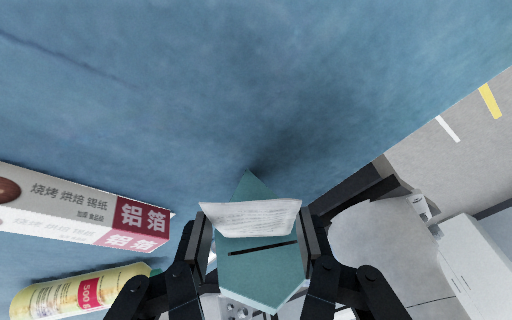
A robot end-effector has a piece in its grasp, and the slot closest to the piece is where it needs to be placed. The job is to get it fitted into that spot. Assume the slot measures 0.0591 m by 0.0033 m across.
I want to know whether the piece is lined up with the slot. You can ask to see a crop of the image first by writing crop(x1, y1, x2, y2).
crop(170, 110, 360, 300)
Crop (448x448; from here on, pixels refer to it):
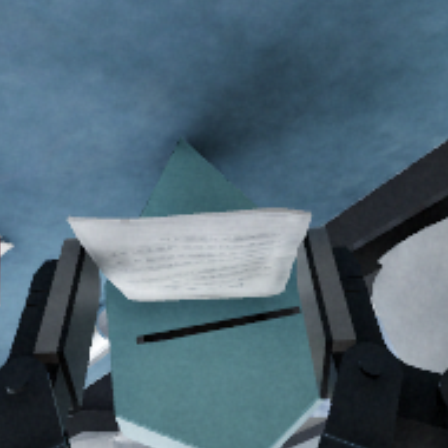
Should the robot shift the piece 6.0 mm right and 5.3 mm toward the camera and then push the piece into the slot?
No. Tilt the piece's rear end 2° right and 12° away from the camera, pivoting on its leading end. Twist it 9° counterclockwise, as seen from its rear end. Then make that move, and push it straight in.
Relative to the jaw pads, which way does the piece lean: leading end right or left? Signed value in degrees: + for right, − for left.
0
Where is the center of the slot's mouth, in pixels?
(219, 325)
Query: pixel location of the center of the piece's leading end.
(205, 297)
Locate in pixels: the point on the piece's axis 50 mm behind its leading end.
(198, 265)
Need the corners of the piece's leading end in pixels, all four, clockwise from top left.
(142, 298), (269, 293), (269, 296), (142, 301)
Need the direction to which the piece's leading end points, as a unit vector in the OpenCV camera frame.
[0.05, 0.46, 0.89]
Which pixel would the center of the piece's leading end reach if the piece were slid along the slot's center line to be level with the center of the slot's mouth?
(205, 311)
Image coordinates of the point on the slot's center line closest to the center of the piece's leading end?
(220, 312)
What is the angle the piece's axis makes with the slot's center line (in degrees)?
12°
